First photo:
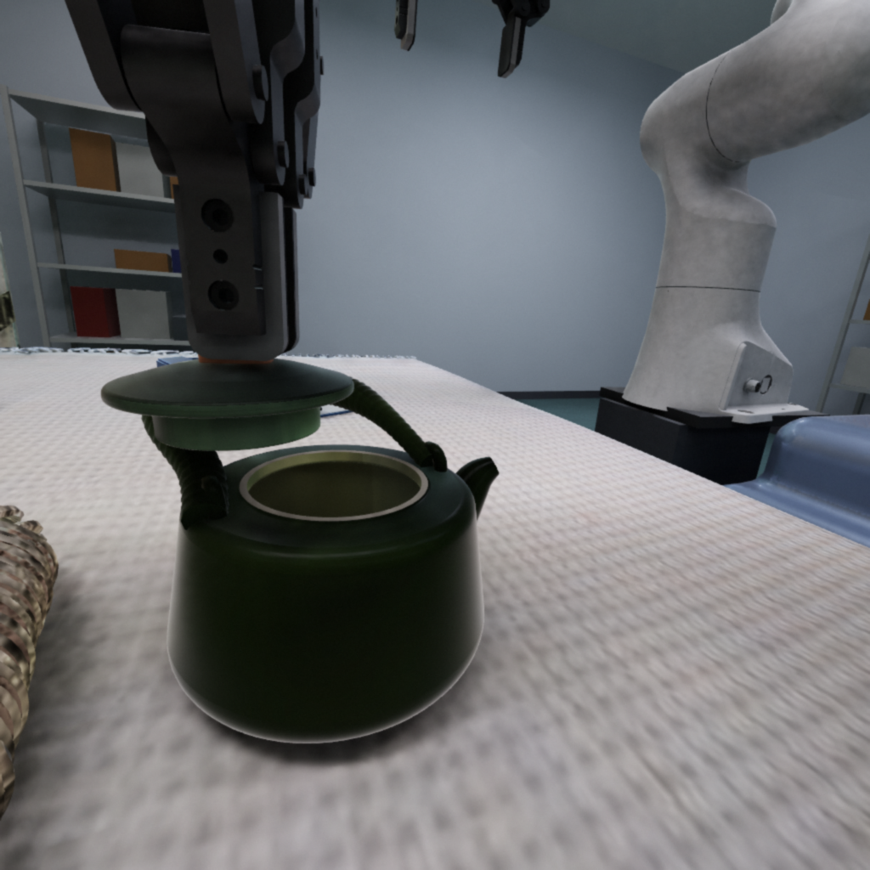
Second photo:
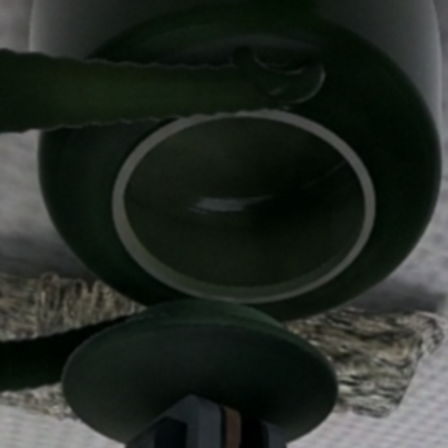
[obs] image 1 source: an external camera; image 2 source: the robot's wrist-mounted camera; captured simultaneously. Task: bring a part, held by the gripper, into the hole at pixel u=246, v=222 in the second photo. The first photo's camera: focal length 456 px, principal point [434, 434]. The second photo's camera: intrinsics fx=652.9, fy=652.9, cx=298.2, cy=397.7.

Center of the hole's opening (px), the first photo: [337, 478]
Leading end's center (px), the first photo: [242, 427]
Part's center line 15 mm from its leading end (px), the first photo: [238, 373]
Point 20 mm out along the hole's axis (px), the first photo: [338, 416]
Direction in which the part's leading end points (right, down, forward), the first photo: [-0.04, 0.96, 0.28]
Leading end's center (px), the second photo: [205, 353]
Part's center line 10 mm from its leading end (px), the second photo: [204, 390]
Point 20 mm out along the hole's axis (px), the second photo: [249, 293]
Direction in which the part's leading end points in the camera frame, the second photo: [-0.05, -0.87, 0.48]
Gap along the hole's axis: 17.7 mm
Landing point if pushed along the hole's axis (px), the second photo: [205, 294]
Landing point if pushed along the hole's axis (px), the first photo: [246, 486]

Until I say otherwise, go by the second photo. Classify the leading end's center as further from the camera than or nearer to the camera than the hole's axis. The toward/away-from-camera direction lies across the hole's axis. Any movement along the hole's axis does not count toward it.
Further

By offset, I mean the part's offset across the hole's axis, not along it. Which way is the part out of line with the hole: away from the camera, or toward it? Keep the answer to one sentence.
It is out of line away from the camera.

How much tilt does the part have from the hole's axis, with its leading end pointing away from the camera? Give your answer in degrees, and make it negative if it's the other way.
-1.3

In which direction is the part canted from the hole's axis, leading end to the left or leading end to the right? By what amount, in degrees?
Right, 1.0°

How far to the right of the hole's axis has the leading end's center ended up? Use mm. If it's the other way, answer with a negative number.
-9.7

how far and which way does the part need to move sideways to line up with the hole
9.7 mm right

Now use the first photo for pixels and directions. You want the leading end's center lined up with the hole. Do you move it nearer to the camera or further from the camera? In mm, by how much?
Further, 2.6 mm

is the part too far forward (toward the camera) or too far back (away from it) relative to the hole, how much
too far forward, 2.6 mm
